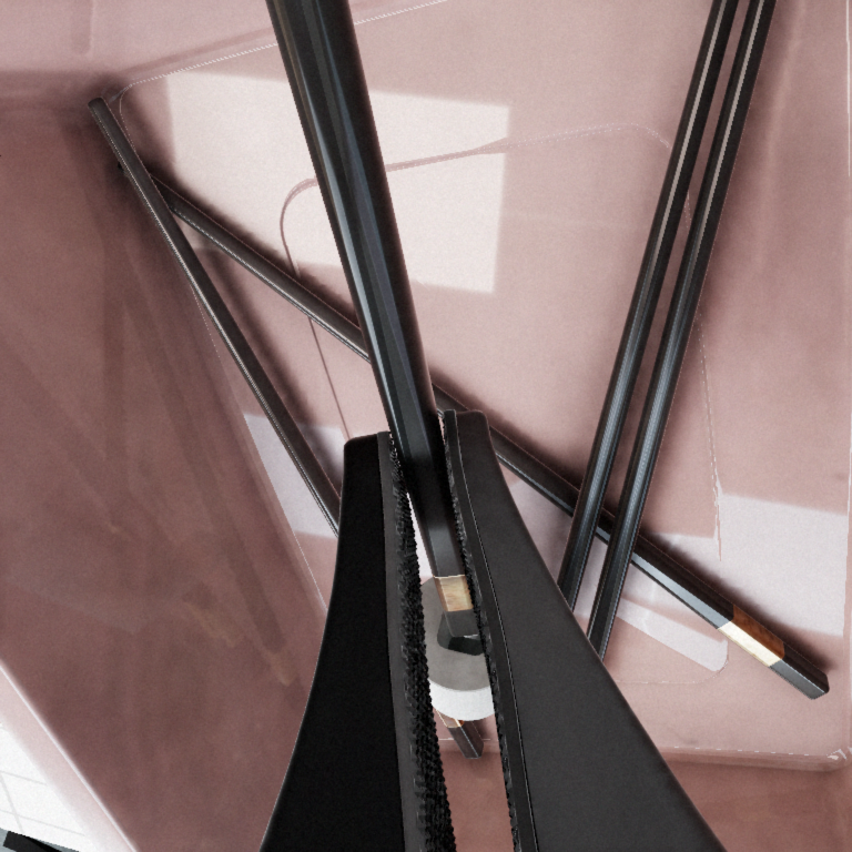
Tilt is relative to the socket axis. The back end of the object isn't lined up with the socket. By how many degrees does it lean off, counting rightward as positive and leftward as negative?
-3°

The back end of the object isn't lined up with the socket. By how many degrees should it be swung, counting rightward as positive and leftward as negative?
+3°

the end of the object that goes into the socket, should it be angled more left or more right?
left

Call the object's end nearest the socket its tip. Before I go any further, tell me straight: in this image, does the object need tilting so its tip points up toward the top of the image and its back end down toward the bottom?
Yes

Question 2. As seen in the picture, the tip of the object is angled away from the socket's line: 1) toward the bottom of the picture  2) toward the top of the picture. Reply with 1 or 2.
1

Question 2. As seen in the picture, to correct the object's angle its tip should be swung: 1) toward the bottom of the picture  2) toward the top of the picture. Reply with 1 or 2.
2

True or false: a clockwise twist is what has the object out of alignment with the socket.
False
